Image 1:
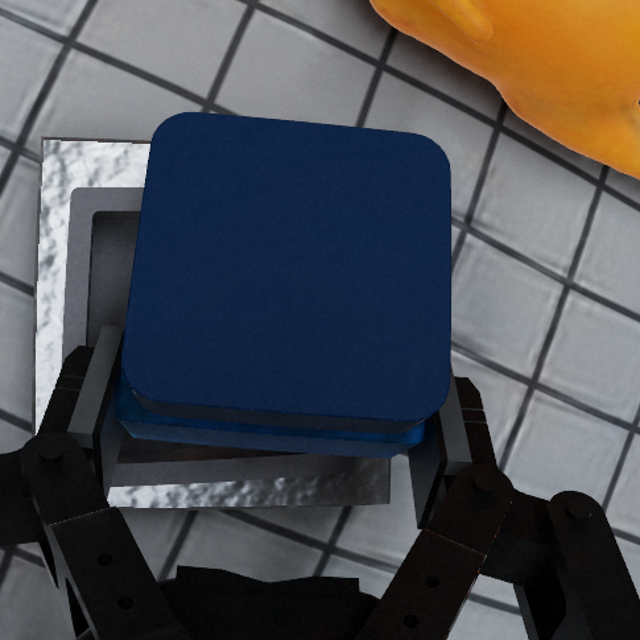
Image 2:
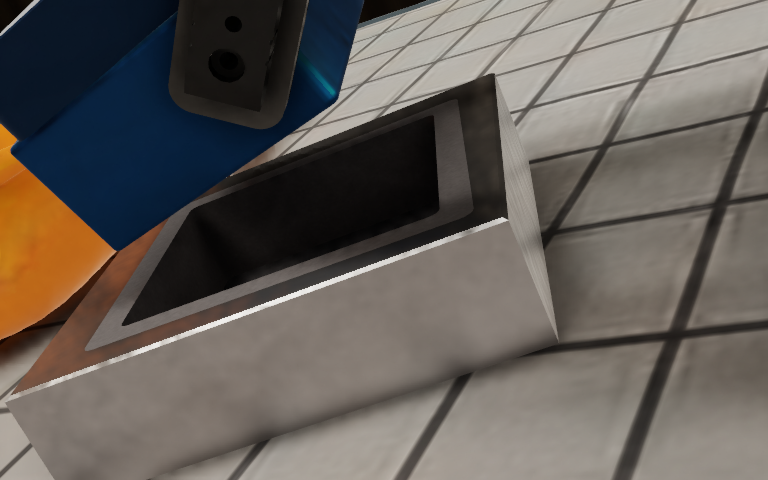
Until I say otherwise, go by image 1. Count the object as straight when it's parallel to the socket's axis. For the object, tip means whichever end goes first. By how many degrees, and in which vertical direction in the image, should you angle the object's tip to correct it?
15° up
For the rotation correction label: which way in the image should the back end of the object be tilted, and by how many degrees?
Right, 7°
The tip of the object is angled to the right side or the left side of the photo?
It is angled to the right side.
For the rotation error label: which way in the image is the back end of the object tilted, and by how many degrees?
Left, 7°
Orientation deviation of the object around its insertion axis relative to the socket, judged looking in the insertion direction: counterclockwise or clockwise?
clockwise
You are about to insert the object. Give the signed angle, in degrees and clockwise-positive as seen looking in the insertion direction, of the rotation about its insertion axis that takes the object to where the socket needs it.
-8°
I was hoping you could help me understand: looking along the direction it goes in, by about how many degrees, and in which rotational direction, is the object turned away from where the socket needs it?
8° clockwise
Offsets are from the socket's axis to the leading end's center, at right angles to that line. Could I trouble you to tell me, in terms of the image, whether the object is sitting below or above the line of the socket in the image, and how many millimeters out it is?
Above, 3.7 mm
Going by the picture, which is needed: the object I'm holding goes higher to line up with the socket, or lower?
lower
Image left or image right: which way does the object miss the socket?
Image right
